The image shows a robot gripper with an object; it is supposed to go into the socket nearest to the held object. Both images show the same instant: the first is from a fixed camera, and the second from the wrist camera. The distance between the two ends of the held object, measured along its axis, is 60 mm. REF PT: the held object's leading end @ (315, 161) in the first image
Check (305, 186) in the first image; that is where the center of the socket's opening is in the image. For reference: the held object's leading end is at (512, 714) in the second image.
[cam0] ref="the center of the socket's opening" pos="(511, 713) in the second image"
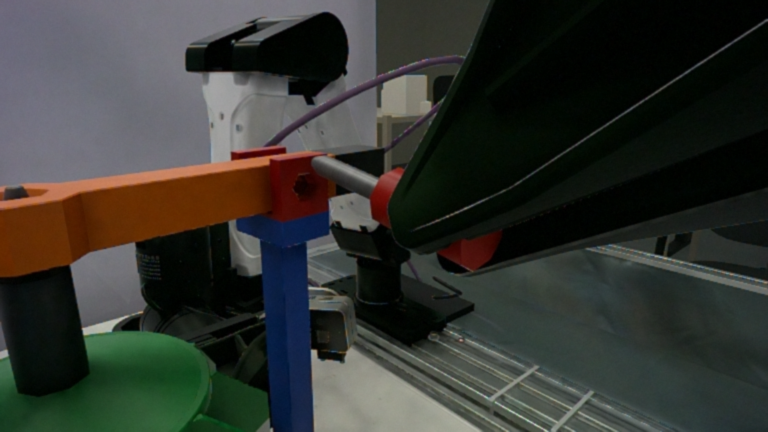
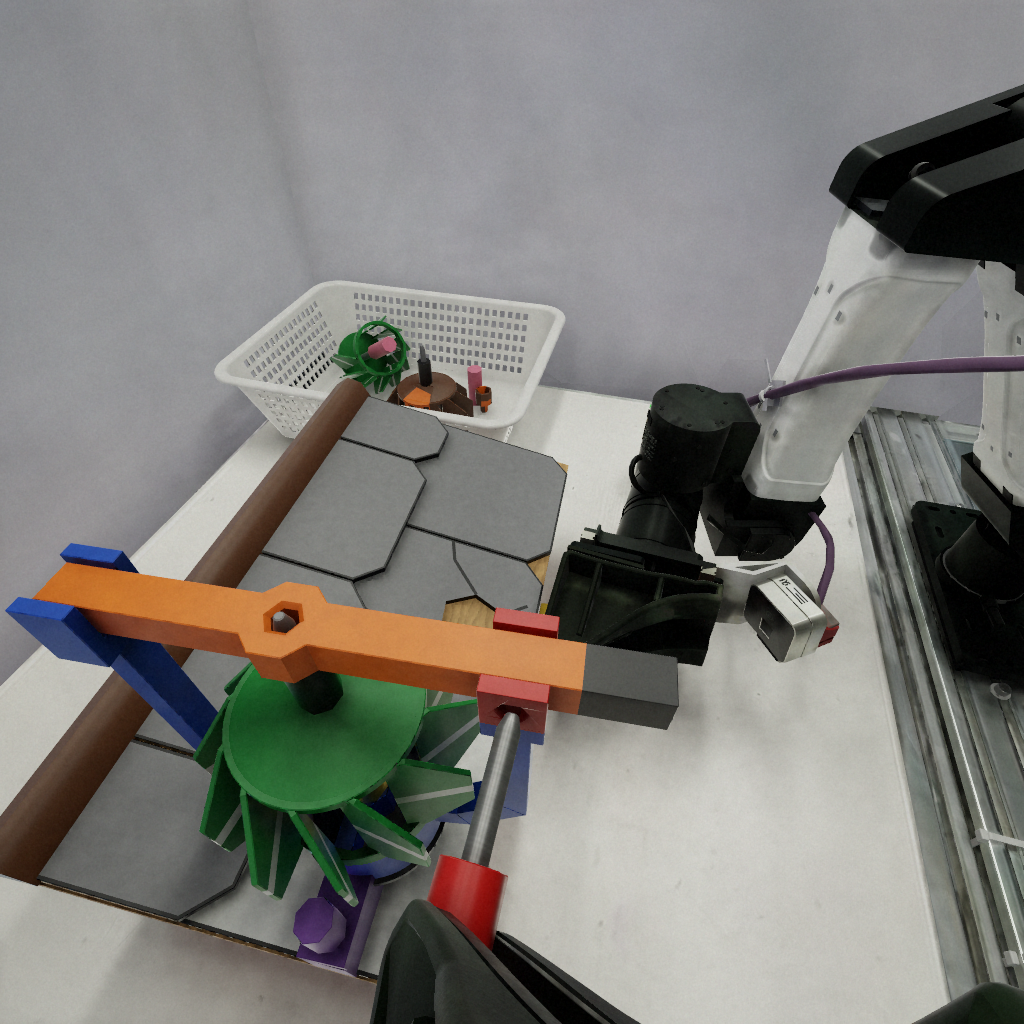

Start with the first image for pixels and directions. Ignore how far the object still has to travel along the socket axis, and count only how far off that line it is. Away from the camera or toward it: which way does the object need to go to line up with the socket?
away
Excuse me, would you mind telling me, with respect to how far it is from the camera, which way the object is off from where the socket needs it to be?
Too near the camera
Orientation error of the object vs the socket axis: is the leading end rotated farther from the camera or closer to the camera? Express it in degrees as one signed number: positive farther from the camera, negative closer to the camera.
2
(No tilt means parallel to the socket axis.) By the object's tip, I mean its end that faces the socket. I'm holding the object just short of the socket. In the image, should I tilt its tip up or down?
Down
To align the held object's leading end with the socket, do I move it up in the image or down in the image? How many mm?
8 mm down
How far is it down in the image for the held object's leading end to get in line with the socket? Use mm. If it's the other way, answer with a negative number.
8
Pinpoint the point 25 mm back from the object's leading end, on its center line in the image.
(372, 188)
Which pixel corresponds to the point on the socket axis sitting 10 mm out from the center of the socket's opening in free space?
(328, 192)
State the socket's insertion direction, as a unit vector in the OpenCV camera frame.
[-0.74, -0.19, 0.65]
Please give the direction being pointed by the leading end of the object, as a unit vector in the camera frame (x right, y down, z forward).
[-0.67, -0.34, 0.66]
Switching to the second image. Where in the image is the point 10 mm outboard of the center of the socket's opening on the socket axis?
(504, 752)
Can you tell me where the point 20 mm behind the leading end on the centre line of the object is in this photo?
(489, 803)
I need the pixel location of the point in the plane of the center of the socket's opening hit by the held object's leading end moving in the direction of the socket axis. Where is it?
(515, 700)
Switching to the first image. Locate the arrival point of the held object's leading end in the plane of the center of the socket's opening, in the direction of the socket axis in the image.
(307, 160)
